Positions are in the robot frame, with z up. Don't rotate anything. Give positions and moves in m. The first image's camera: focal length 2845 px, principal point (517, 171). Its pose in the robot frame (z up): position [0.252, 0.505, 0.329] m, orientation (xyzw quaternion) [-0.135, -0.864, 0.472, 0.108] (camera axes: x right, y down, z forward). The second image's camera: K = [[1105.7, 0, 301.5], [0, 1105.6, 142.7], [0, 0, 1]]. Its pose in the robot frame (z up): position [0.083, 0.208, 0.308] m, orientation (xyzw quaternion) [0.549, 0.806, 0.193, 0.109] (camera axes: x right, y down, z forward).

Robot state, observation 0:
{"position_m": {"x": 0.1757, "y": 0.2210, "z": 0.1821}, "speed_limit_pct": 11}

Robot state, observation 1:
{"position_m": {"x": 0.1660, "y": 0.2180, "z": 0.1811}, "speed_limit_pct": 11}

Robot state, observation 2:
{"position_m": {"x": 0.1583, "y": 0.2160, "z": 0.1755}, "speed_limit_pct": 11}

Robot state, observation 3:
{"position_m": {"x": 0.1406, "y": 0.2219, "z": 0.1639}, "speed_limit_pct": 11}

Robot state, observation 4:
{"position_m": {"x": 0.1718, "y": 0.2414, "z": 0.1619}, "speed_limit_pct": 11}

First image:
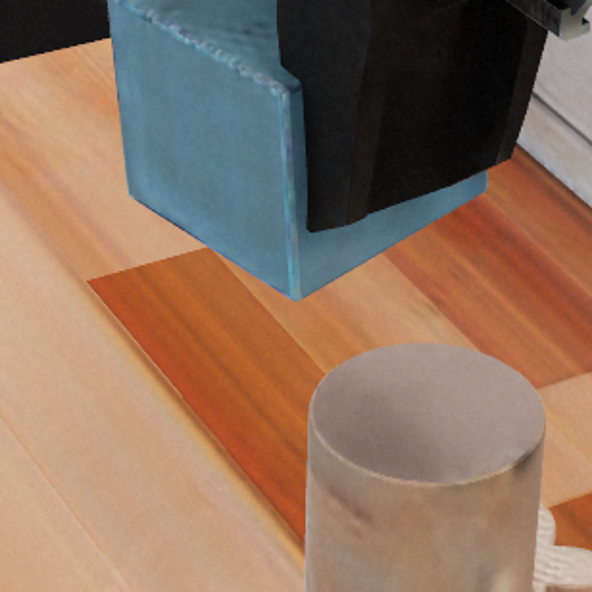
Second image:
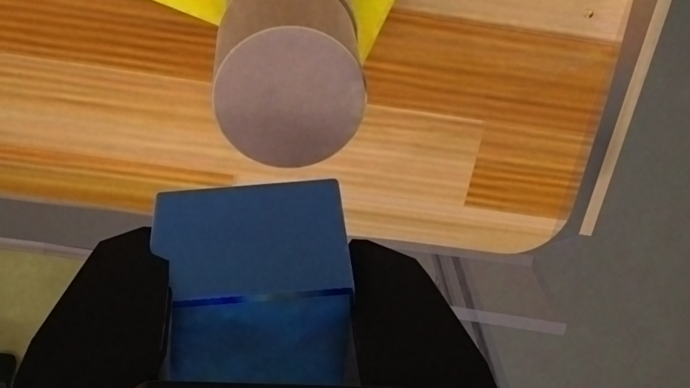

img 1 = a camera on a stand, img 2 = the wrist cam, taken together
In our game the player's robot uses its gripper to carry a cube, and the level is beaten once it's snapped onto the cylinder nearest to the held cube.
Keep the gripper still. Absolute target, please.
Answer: {"x": 0.1718, "y": 0.2414, "z": 0.1619}

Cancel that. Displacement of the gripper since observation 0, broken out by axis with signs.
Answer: {"x": -0.0039, "y": 0.0204, "z": -0.0202}

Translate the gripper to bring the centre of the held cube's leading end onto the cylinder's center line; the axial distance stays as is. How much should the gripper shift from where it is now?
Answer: {"x": -0.0157, "y": 0.0009, "z": 0.0000}
